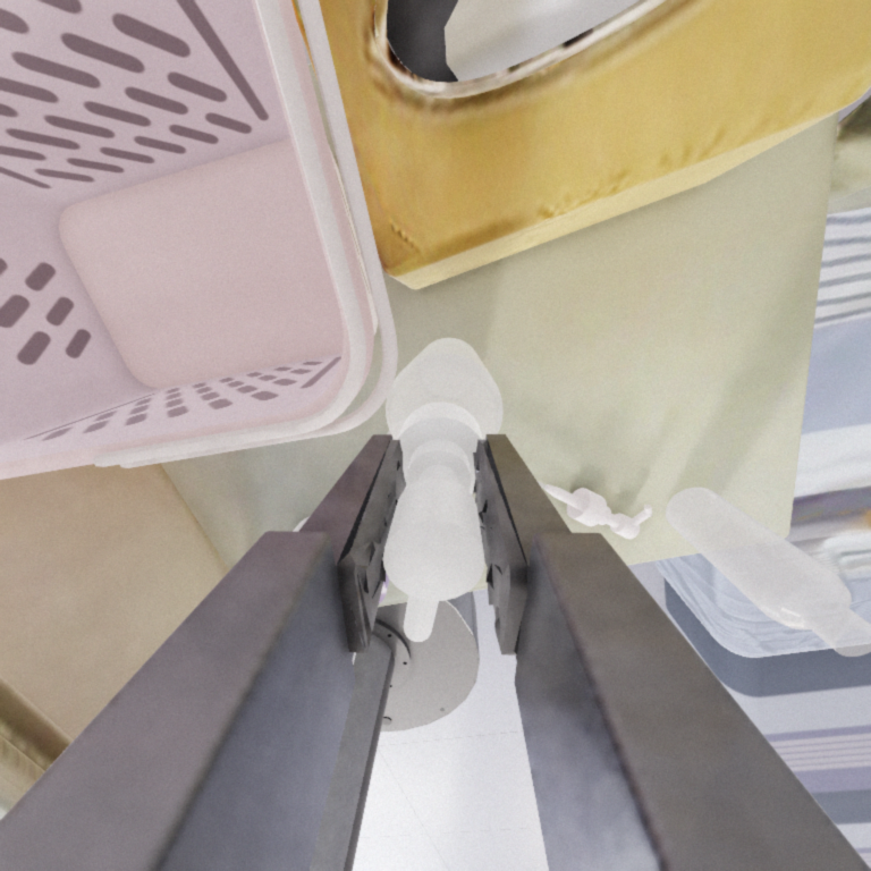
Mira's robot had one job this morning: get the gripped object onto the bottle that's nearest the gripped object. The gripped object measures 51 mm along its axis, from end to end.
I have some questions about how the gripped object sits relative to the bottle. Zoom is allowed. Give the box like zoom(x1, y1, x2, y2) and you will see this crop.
zoom(270, 270, 580, 580)
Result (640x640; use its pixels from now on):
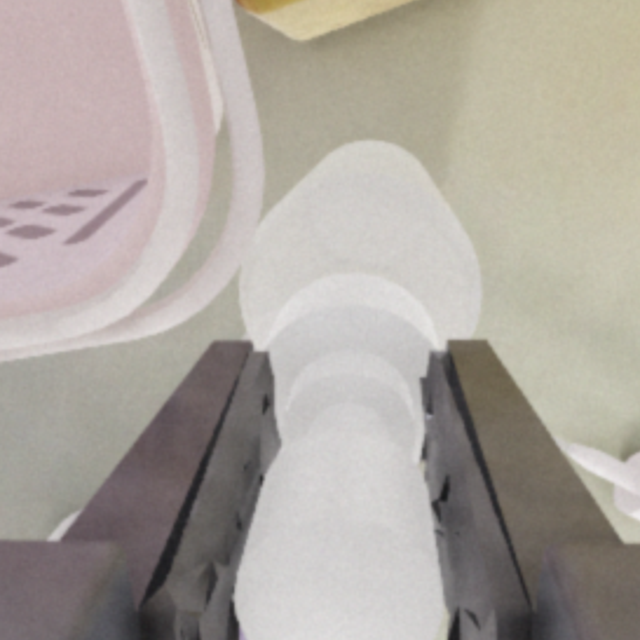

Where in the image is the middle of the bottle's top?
[356, 318]

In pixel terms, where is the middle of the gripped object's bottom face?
[353, 354]

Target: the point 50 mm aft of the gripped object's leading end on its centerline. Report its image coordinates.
[332, 618]

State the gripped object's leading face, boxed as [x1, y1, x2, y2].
[269, 272, 438, 428]

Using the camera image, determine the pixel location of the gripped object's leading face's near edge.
[362, 272]

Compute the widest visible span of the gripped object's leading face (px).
170 px

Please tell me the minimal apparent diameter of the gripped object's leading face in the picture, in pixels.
155 px

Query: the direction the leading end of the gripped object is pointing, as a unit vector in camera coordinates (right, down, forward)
[0.05, -0.38, 0.92]

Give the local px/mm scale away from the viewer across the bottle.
5.6

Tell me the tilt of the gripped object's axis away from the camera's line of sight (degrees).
24°

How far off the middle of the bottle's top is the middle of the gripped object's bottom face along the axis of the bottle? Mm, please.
15.5 mm

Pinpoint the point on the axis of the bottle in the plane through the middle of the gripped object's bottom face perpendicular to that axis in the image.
[353, 351]

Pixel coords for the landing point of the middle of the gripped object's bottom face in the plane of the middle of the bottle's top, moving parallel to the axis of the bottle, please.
[357, 320]

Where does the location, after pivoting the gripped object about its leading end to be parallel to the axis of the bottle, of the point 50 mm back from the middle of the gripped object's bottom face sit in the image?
[326, 599]

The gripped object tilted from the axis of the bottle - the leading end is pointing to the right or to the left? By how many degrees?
left, 1°

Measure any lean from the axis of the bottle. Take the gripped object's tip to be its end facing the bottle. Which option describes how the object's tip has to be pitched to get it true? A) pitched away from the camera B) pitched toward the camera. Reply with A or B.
A

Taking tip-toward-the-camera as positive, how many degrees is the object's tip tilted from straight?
2 degrees
